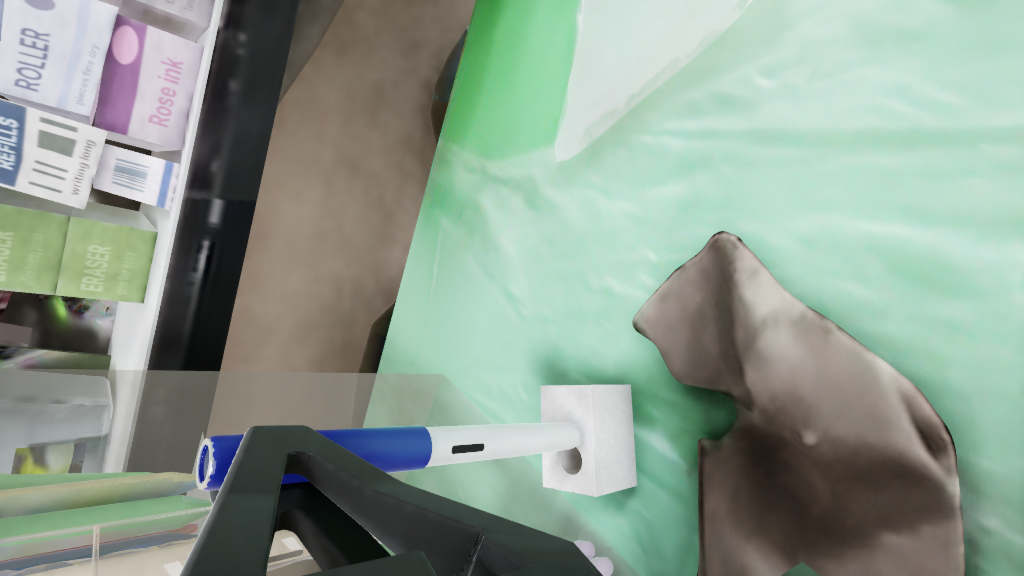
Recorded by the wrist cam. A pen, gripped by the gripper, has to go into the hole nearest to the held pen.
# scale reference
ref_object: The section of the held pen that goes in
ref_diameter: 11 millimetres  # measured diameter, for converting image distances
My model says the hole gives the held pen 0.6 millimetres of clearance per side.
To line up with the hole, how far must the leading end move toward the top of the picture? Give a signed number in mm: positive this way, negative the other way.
-10

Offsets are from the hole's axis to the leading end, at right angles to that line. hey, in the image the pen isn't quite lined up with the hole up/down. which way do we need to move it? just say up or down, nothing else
down

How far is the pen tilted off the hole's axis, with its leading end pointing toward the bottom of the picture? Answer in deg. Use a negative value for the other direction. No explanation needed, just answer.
1

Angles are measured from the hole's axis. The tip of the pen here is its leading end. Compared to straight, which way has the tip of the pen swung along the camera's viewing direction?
Away from the camera

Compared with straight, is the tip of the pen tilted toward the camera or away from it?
The tip is tilted 2° away from the camera.

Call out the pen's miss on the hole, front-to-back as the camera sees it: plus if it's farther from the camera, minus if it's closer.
-6 mm

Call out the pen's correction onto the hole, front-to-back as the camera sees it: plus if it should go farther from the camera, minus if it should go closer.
+6 mm

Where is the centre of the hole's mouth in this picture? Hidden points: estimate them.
(570, 459)

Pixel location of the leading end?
(575, 435)

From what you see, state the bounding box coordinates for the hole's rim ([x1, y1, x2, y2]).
[560, 444, 582, 474]

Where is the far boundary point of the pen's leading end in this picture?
(567, 436)

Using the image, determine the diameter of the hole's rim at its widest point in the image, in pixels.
31 px

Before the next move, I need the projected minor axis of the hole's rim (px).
22 px

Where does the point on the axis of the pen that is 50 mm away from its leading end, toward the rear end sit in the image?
(490, 441)

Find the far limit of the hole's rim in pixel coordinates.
(560, 461)

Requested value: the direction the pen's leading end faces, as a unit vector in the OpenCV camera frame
[0.70, 0.17, 0.70]

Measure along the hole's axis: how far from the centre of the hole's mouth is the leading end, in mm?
1 mm

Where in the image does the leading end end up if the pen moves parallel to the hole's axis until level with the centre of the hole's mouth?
(577, 435)

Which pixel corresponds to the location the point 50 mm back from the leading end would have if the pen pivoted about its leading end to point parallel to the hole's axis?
(486, 446)
